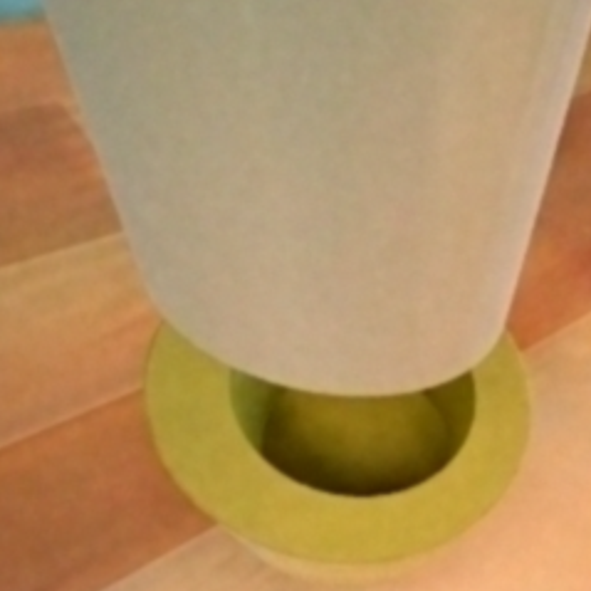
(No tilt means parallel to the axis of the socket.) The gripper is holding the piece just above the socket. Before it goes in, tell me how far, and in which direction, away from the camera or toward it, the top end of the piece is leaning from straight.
17 degrees, away from the camera
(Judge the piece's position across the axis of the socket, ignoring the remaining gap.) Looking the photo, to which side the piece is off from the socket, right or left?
Left
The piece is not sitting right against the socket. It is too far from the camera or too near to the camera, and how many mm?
Too near to the camera, by 2.7 mm.
